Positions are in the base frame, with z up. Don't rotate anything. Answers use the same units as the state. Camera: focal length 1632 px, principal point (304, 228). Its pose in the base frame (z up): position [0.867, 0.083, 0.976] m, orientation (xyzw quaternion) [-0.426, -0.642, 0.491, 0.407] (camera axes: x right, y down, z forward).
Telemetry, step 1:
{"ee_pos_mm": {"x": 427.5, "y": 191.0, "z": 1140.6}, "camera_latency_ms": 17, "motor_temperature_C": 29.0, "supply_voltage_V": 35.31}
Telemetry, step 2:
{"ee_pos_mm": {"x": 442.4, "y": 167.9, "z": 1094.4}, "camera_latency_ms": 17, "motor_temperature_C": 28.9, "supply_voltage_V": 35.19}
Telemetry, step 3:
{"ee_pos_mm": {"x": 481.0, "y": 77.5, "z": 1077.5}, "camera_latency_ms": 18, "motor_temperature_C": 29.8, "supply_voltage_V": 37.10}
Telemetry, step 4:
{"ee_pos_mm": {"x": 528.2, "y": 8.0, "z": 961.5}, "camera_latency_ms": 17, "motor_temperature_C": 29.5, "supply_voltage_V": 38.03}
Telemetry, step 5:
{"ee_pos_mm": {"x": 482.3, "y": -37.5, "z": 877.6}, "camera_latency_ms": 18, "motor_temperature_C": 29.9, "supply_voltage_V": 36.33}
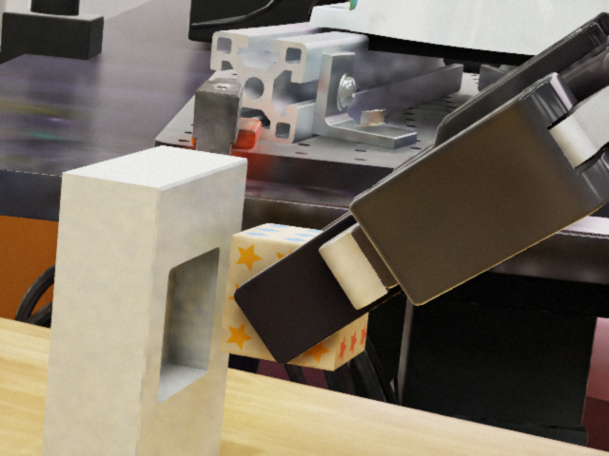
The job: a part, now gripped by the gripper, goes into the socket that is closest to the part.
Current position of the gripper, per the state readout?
{"x": 482.3, "y": -37.5, "z": 877.6}

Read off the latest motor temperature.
29.9 C
